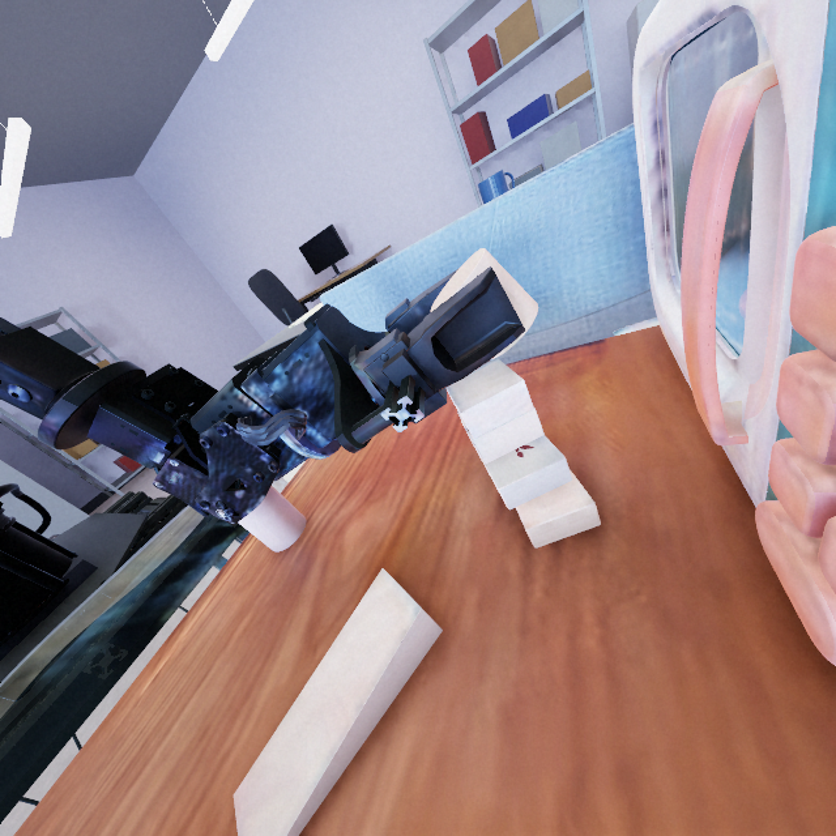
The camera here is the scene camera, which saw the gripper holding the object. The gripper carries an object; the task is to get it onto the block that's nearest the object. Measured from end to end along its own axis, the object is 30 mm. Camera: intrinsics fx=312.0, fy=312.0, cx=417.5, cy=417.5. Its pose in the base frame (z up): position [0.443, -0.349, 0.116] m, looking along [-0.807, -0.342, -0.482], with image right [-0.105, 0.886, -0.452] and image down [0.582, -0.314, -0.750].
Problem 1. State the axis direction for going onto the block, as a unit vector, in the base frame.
[0.00, 0.00, -1.00]

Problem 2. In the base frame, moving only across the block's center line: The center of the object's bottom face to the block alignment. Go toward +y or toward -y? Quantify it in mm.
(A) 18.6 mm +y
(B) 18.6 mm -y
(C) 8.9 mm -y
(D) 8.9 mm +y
B

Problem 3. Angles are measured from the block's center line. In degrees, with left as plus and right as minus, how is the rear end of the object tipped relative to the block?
+23.2°

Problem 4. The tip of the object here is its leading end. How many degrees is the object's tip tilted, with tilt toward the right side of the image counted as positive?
23.2°

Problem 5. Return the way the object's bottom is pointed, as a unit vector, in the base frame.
[-0.02, 0.39, -0.92]

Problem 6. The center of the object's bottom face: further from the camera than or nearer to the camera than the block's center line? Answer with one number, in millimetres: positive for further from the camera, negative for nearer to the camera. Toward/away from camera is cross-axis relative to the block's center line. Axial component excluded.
-0.3

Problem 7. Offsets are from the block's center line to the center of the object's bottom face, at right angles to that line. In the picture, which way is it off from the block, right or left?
right

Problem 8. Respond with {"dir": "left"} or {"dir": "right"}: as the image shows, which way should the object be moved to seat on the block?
{"dir": "left"}

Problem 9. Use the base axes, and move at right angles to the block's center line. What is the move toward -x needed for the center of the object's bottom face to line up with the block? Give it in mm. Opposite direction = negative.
-1.1

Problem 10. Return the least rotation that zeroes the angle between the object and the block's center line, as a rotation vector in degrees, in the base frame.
[-23, -1, 0]

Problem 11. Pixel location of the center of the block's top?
(480, 382)

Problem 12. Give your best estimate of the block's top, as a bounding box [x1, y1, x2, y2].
[444, 357, 524, 413]

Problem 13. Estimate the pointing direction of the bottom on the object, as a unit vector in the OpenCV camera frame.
[0.77, 0.56, 0.32]

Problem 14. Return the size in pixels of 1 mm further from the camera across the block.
1.1

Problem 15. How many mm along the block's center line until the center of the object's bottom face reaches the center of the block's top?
17.6 mm

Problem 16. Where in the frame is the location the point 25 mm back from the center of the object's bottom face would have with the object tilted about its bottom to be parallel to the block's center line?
(487, 272)

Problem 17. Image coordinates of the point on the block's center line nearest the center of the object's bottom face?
(465, 350)

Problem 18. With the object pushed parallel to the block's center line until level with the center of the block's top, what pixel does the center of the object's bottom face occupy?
(520, 366)

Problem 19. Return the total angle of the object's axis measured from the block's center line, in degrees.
23.2 degrees
